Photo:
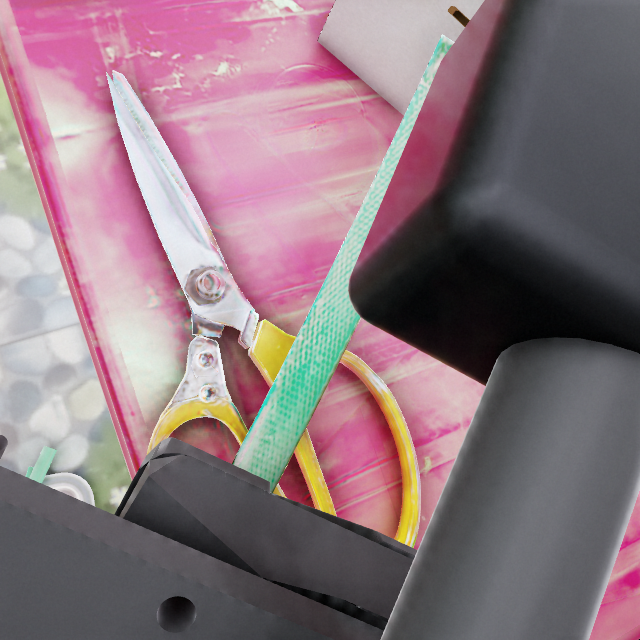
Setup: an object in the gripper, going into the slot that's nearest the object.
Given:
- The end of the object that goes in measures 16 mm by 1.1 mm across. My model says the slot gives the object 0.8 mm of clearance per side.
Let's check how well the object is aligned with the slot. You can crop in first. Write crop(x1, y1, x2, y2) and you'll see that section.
crop(430, 0, 530, 100)
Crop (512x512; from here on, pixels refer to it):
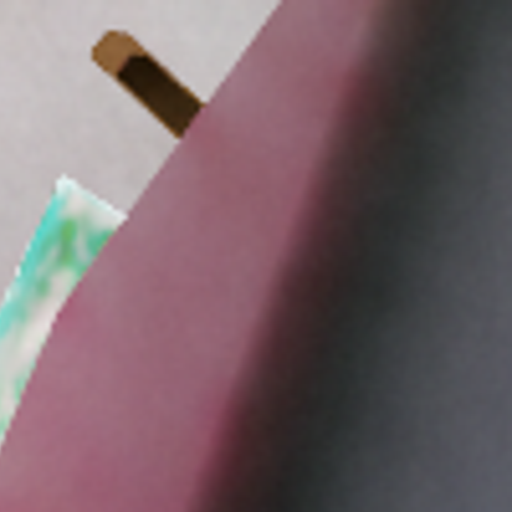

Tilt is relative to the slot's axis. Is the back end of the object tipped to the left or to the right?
right

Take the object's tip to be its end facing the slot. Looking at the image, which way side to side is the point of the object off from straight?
Left

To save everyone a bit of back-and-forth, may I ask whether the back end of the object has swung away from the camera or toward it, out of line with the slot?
Away

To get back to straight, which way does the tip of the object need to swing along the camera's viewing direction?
Away from the camera

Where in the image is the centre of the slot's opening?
(226, 154)

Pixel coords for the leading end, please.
(161, 245)

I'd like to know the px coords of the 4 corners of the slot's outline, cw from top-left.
(135, 44), (339, 234), (314, 260), (112, 73)

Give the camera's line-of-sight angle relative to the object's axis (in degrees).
55

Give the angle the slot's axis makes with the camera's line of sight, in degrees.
44

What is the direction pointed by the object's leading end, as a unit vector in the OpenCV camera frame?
[0.44, -0.89, 0.08]

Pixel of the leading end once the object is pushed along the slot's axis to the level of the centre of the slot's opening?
(226, 154)
